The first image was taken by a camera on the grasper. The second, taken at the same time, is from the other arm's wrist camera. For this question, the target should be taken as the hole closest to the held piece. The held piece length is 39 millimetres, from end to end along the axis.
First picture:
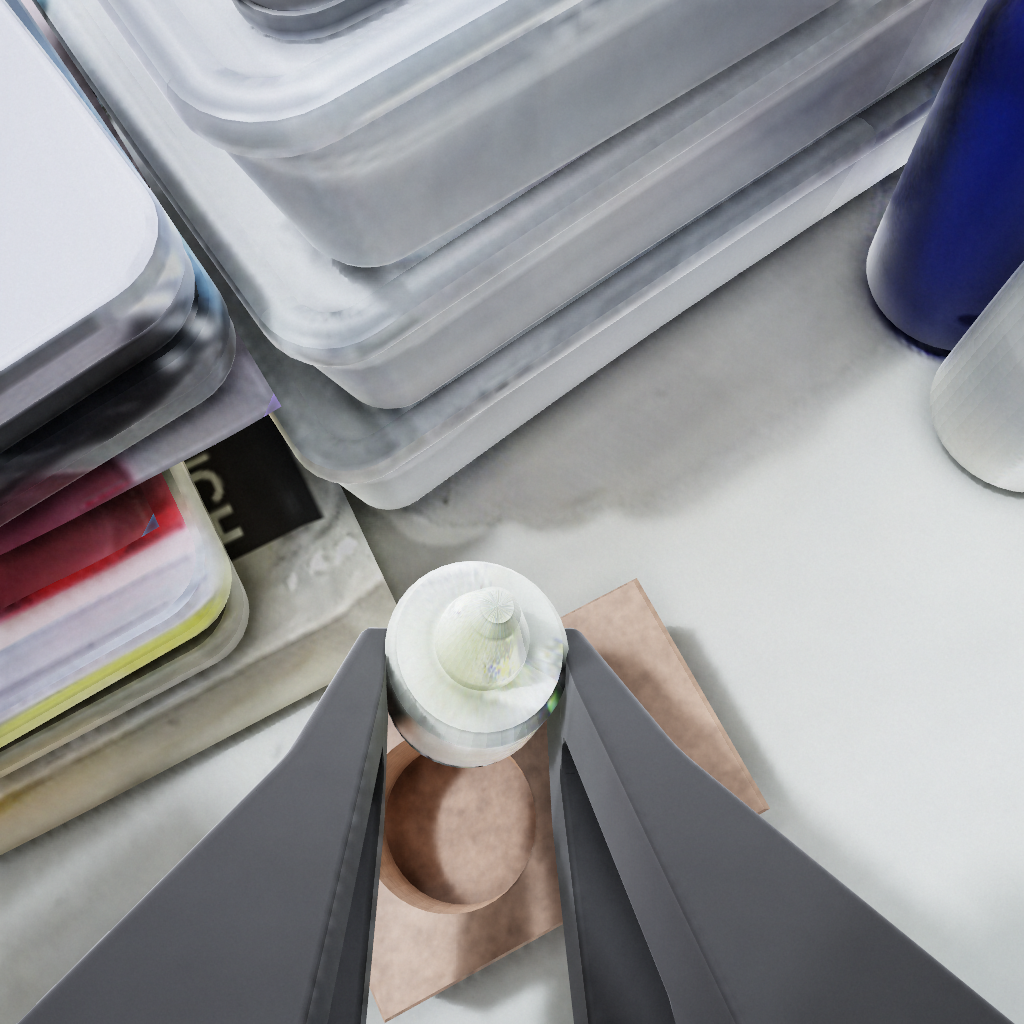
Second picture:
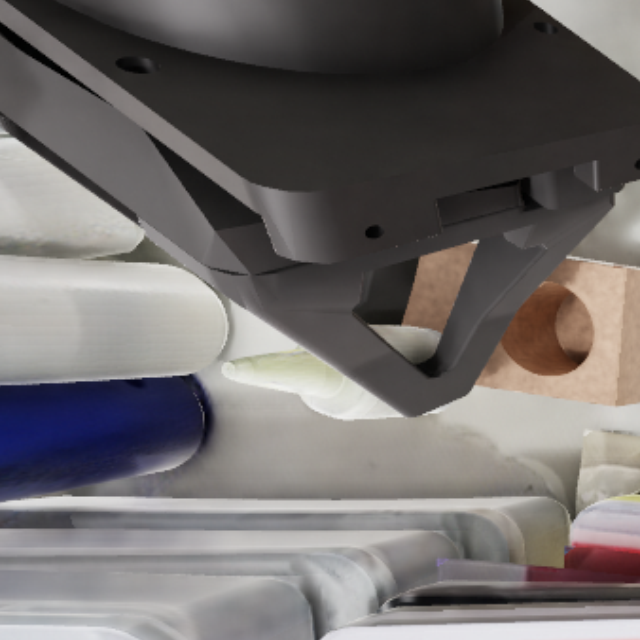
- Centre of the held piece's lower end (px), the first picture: [463, 685]
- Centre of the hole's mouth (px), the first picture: [447, 819]
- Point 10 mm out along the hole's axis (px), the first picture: [439, 817]
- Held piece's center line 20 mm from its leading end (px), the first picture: [475, 648]
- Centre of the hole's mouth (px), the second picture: [546, 329]
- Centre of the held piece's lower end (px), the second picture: [426, 370]
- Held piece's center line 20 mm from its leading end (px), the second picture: [337, 372]
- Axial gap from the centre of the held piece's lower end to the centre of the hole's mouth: 24.9 mm
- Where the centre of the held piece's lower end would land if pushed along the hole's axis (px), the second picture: [501, 366]
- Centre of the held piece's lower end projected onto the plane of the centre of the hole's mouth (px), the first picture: [478, 708]

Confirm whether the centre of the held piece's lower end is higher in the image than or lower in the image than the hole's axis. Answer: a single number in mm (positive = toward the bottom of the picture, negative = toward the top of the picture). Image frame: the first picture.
-17.1

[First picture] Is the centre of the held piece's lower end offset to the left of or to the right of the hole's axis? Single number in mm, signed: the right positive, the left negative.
4.7

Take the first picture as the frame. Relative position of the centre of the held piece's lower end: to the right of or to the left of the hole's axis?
Right

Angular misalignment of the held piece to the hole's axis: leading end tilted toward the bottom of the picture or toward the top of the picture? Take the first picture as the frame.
Down

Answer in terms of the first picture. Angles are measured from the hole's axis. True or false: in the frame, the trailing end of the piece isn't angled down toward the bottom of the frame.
True

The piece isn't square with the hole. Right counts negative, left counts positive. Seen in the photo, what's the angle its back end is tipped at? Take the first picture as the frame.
-9.1°

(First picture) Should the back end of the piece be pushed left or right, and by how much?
Left, 9.1°

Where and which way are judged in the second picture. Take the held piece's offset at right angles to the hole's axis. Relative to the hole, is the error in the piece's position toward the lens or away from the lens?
Away from the lens
